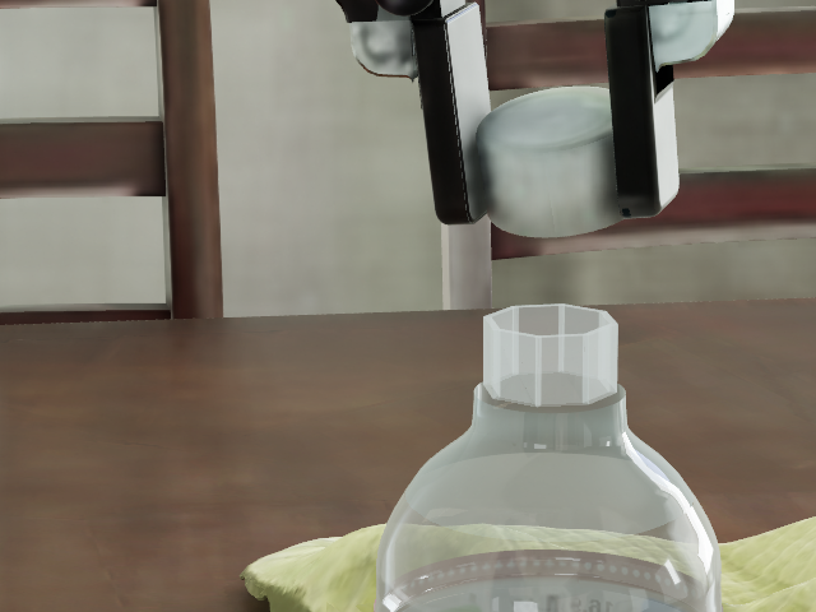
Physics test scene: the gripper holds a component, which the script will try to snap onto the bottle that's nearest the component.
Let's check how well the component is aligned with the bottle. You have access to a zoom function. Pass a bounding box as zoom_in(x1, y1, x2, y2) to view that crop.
zoom_in(350, 50, 670, 370)
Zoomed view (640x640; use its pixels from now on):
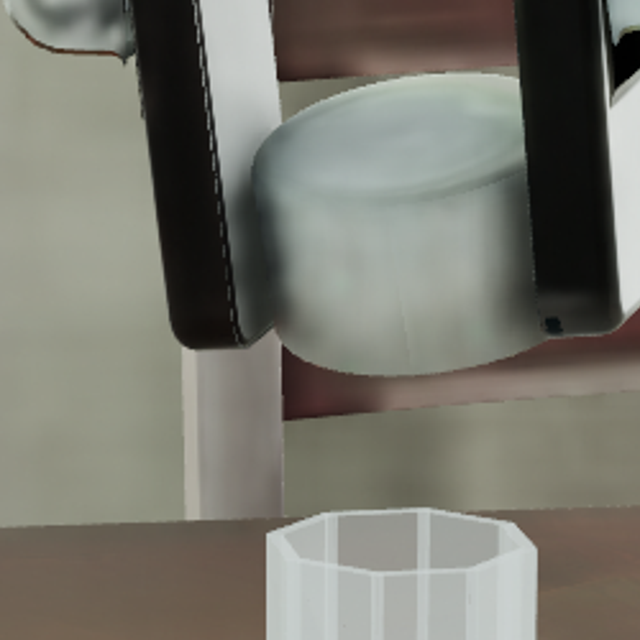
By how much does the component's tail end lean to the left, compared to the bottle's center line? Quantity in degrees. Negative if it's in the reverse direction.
9
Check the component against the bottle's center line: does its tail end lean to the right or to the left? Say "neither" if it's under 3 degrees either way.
Left
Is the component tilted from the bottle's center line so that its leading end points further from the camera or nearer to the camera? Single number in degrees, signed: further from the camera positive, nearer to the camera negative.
12
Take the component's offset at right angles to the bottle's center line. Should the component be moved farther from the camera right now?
No
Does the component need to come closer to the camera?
Yes.
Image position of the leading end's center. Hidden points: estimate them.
[439, 303]
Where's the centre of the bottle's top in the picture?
[401, 541]
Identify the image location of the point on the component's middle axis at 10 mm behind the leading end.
[422, 202]
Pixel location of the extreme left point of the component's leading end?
[274, 325]
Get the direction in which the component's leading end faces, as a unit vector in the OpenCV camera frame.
[0.17, 0.88, 0.44]
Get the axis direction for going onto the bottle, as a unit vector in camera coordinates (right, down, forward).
[0.00, 0.97, 0.25]
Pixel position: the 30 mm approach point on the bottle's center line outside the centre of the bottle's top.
[403, 216]
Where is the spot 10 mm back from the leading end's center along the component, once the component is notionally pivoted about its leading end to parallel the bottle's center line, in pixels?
[440, 194]
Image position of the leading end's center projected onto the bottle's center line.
[402, 312]
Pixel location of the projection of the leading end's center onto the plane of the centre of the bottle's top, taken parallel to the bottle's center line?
[436, 530]
